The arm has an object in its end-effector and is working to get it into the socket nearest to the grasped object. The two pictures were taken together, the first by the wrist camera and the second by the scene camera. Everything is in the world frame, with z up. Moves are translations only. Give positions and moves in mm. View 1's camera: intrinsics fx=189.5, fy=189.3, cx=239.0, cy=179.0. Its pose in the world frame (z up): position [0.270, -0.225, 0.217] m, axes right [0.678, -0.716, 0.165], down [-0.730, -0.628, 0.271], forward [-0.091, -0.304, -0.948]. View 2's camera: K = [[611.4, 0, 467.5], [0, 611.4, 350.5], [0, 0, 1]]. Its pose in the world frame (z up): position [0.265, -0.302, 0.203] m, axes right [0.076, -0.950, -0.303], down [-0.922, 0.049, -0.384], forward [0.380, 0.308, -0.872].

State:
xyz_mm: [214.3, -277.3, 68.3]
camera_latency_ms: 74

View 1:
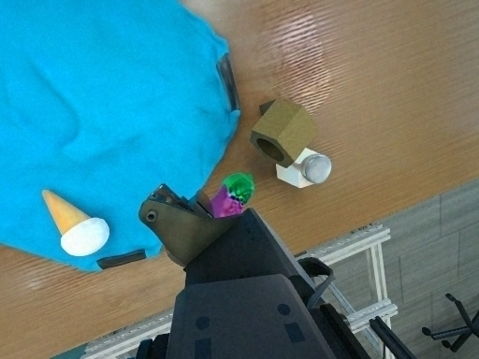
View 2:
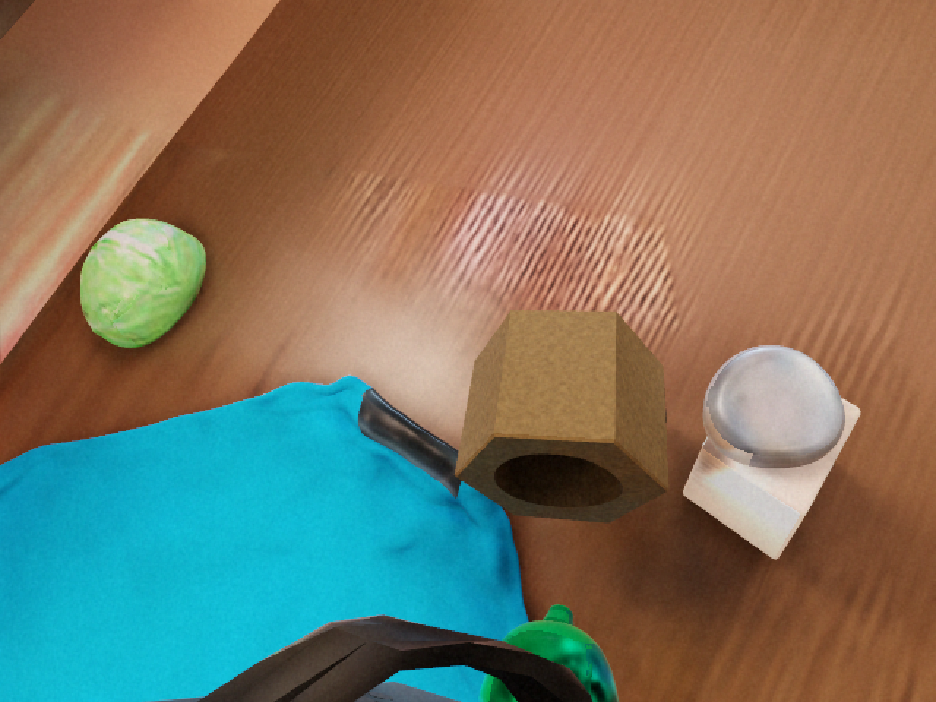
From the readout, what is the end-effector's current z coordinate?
68.3
